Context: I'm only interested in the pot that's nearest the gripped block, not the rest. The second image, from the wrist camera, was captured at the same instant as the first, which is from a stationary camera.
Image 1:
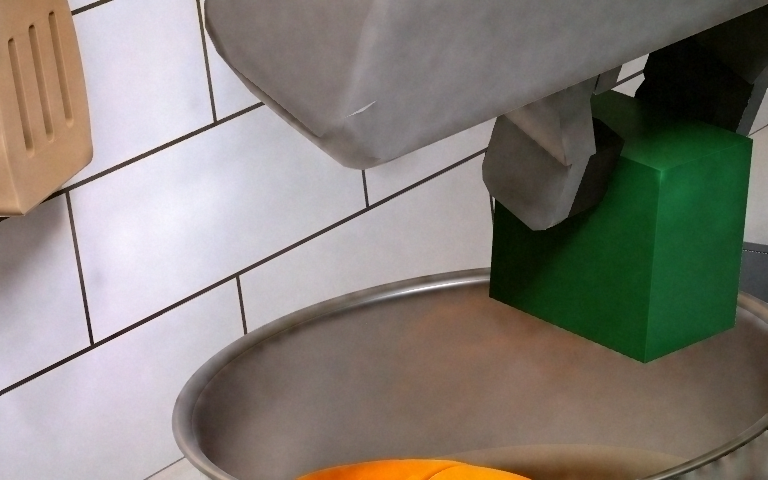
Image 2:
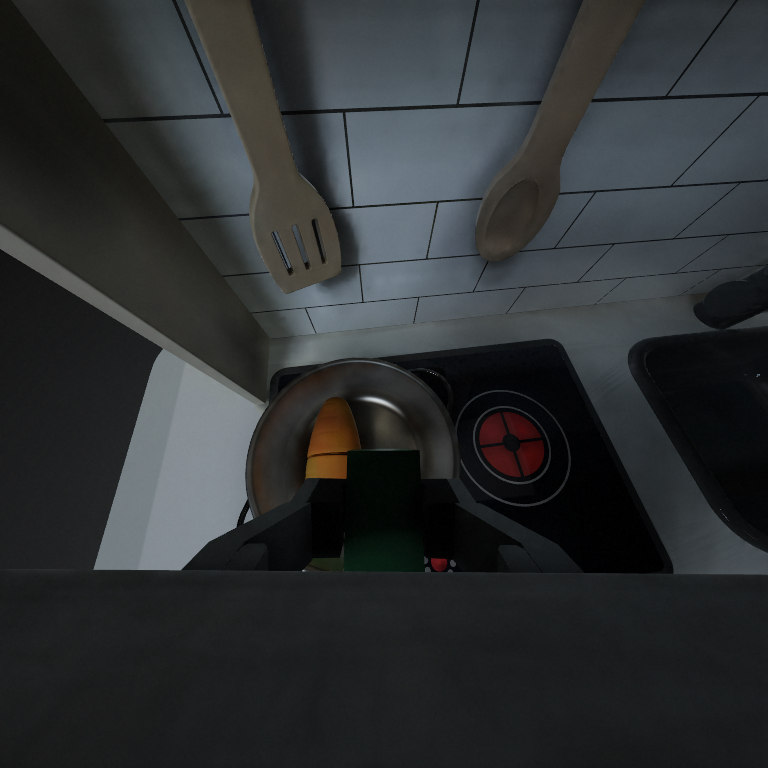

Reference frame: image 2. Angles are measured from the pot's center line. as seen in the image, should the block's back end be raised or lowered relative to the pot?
it should be raised.

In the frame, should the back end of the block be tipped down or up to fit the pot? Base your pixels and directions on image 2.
up

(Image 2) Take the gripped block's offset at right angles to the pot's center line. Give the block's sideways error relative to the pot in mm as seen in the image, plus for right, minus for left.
+14 mm

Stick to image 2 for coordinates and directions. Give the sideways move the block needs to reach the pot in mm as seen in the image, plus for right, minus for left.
-14 mm

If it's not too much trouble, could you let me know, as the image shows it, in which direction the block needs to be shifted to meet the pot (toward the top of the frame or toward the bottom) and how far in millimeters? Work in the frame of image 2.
Toward the top of the frame, 21 mm

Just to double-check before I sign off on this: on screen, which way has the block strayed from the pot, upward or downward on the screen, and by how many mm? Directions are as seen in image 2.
Downward, 21 mm

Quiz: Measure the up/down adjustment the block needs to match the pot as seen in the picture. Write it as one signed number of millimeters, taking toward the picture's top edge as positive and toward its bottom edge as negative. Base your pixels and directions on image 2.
+21 mm

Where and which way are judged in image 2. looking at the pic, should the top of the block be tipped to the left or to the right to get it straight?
left

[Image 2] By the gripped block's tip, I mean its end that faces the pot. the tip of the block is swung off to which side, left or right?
left

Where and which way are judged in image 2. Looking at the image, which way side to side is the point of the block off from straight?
Left
